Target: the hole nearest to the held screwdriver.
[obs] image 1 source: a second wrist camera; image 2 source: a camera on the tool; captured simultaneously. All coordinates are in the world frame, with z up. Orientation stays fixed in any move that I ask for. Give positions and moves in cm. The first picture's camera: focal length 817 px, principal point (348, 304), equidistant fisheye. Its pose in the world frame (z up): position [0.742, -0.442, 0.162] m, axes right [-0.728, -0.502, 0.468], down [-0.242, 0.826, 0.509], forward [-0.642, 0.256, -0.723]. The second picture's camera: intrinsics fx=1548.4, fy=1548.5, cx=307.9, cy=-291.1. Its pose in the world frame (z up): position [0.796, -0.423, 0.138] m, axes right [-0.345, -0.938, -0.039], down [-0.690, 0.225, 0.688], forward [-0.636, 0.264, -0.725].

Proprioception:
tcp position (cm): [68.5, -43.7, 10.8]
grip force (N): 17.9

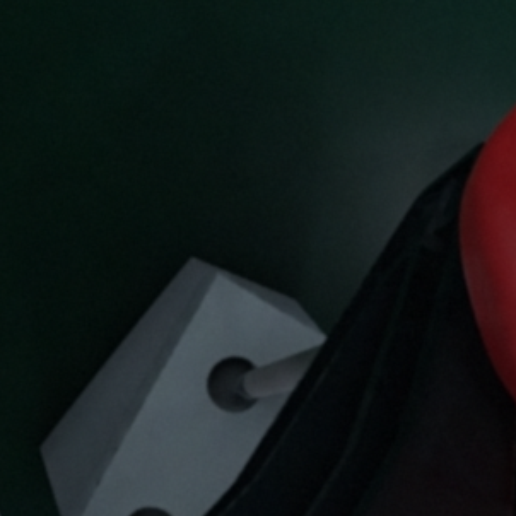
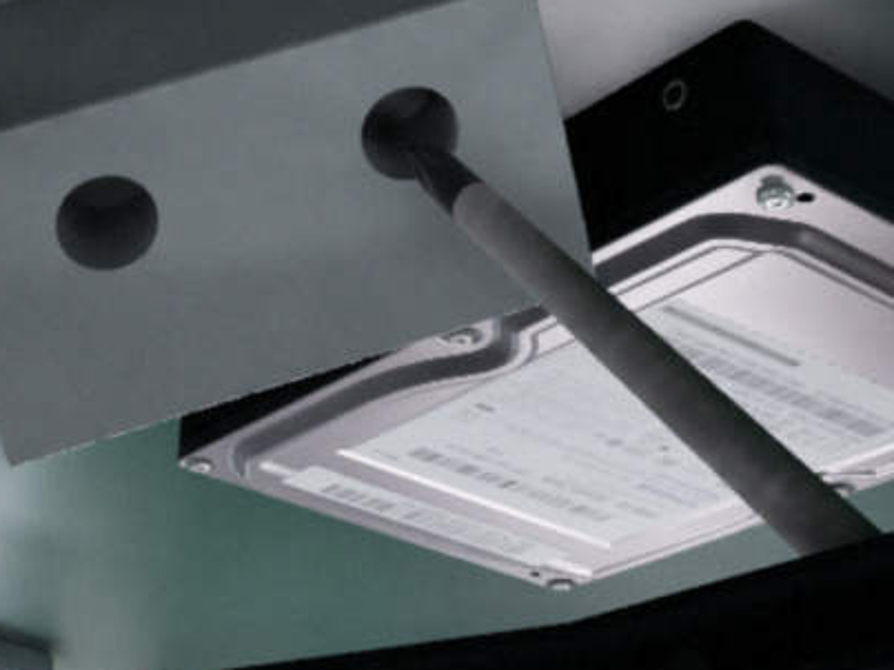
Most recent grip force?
17.9 N
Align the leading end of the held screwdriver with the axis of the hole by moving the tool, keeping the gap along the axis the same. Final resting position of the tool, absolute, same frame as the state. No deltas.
[68.5, -43.7, 10.8]
